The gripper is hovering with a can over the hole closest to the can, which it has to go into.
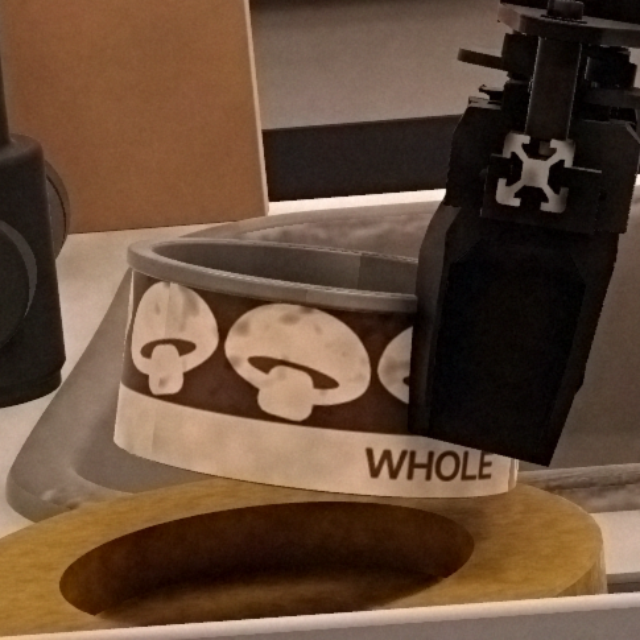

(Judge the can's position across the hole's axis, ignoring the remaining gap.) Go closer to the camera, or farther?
Closer.
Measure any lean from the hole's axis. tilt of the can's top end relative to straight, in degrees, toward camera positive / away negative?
-7°
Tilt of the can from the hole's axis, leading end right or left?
left
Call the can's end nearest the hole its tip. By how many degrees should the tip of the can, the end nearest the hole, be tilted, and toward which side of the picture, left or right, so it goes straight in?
12° to the right
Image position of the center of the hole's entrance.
(266, 562)
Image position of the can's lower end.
(314, 463)
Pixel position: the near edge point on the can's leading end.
(324, 493)
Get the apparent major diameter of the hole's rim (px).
417 px
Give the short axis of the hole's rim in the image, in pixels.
120 px
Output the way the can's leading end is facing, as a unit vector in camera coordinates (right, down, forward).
[-0.11, 0.99, 0.04]
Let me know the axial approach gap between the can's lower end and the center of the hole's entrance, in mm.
13.8 mm
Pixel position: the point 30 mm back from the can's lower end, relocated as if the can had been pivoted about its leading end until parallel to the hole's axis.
(296, 277)
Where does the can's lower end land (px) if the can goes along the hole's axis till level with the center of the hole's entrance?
(323, 547)
